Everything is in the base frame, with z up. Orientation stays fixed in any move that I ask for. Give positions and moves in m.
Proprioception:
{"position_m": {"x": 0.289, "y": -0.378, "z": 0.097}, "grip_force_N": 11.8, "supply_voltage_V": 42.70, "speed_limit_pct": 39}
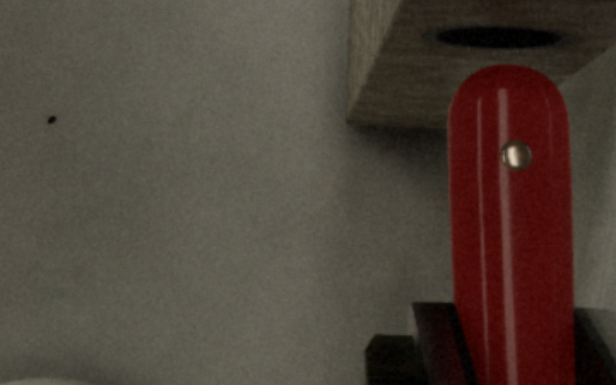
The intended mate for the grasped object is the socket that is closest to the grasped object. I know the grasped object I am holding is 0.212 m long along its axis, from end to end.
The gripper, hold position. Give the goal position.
{"x": 0.289, "y": -0.378, "z": 0.097}
